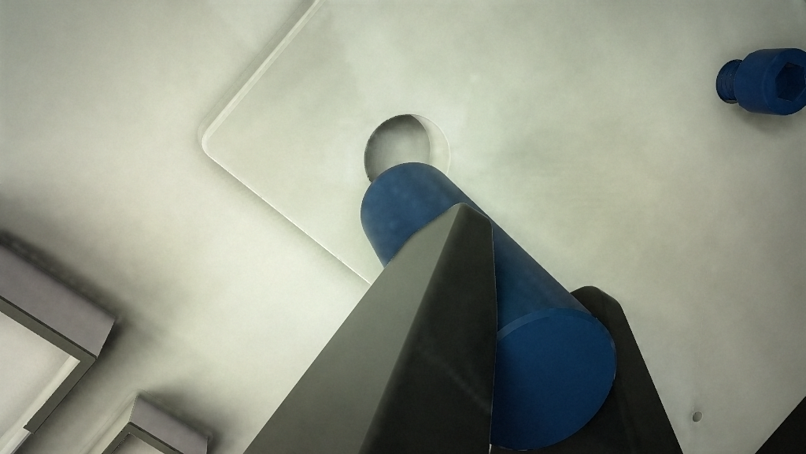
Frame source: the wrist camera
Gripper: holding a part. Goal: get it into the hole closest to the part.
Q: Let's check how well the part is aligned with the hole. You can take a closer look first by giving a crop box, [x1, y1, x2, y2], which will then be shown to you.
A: [190, 24, 620, 454]
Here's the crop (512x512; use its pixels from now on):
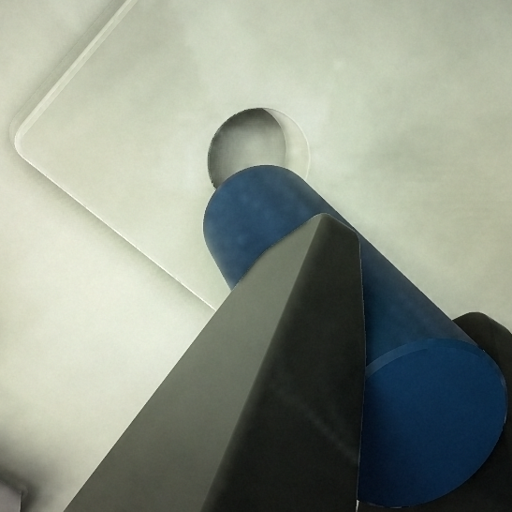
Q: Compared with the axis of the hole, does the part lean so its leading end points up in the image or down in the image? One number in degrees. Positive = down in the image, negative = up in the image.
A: -8
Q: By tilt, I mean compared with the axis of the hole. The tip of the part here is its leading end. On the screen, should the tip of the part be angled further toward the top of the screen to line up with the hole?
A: No
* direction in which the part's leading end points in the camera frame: [-0.26, -0.37, 0.89]
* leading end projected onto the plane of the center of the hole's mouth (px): (227, 193)
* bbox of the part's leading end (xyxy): [202, 164, 316, 275]
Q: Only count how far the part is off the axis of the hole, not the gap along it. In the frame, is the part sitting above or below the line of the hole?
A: Below
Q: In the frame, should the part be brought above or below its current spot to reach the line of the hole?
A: Above
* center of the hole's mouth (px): (259, 160)
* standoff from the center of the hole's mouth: 21.7 mm
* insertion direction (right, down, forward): [-0.24, -0.23, 0.94]
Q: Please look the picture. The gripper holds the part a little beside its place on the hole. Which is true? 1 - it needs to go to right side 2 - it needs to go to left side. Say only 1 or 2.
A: 1
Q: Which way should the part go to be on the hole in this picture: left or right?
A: right
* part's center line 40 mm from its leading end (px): (376, 371)
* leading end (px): (260, 221)
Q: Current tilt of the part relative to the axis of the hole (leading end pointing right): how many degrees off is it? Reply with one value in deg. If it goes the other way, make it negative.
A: -1
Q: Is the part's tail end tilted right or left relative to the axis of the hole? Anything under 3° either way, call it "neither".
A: neither
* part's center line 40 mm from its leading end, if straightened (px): (371, 312)
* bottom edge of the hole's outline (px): (259, 212)
